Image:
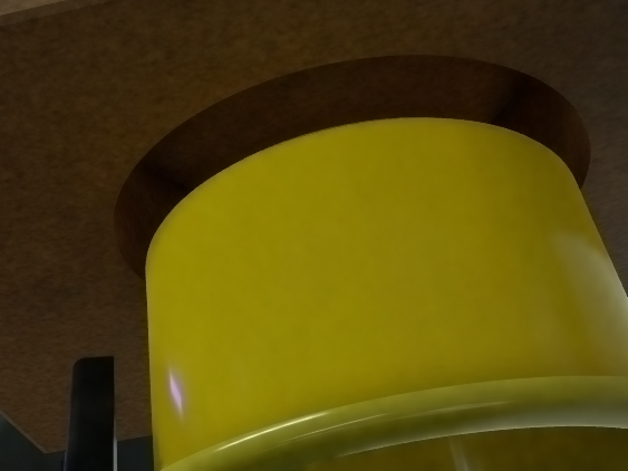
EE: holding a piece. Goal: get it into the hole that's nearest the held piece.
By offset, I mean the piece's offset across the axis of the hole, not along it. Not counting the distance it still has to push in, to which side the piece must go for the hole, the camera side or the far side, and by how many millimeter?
To the camera side, 3.6 mm.

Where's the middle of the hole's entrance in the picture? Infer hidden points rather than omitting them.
(349, 212)

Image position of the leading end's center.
(356, 237)

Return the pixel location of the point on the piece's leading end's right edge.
(566, 193)

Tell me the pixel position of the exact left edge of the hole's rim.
(124, 259)

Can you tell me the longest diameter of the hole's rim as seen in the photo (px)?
484 px

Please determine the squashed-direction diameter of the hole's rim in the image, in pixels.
250 px

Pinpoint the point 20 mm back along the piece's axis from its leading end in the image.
(382, 349)

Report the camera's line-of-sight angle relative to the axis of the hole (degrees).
59°

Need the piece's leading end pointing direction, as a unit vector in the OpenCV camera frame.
[-0.10, -0.81, 0.58]

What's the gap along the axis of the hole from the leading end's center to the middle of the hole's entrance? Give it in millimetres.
2.8 mm

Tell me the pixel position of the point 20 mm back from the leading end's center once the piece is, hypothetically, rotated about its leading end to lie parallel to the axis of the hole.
(381, 349)

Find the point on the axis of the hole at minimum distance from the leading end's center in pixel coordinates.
(352, 227)

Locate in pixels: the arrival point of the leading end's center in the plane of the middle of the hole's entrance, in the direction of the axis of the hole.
(353, 223)
